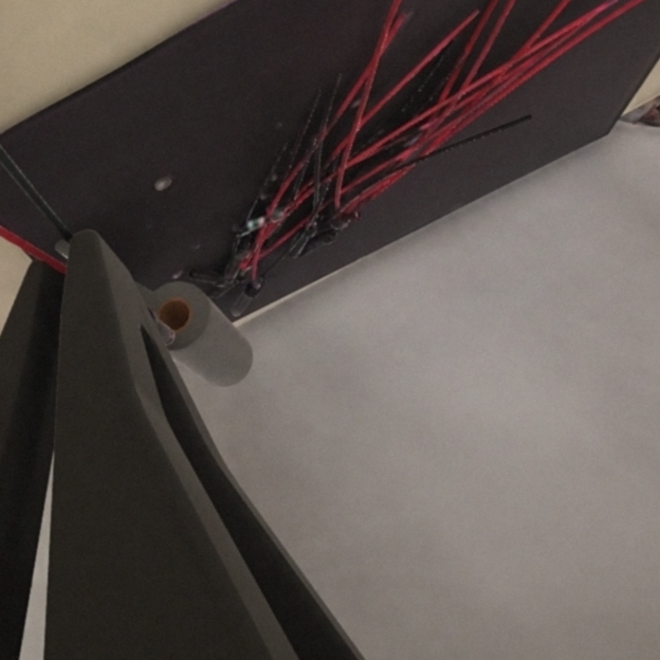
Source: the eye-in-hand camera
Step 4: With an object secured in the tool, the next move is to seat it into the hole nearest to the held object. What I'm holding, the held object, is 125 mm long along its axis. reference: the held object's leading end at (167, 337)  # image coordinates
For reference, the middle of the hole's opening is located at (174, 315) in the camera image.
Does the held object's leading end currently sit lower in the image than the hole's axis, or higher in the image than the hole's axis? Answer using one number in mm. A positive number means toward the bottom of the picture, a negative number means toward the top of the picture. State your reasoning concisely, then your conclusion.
Leading end at (167, 337), hole at (174, 315)
Gap along the axis ≈ 11.2 mm
Pushed straight in, it lands at (185, 351)
Its miss has a component of 37.7 px toward the bottom of the picture
Scale that way ≈ 4.19 px/mm
Offset = 37.7 / 4.19 = 9.0 mm
Answer: 9.0
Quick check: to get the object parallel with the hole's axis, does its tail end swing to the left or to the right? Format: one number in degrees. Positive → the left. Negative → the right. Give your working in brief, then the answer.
Leading end at (167, 337)
50 mm back along its center line: (30, 245)
If it were straight, that would be at (37, 238)
The difference has a component of 6.8 px to the left
At about 6.26 px/mm, that's 6.8 / 6.26 = 1.1 mm
Its tail end leans asin(1.1 / 50) = 1° that way, so its leading end points to the right
Answer: -1
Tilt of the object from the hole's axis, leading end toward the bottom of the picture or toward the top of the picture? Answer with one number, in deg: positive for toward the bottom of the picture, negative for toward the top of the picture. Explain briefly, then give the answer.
Leading end at (167, 337)
50 mm back along its center line: (30, 245)
If it were straight, that would be at (37, 238)
The difference has a component of 6.0 px toward the bottom of the picture
At about 6.4 px/mm, that's 6.0 / 6.4 = 0.9 mm
Its tail end leans asin(0.9 / 50) = 1° that way, so its leading end points toward the top of the picture
Answer: -1
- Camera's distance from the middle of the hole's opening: 13.6 cm
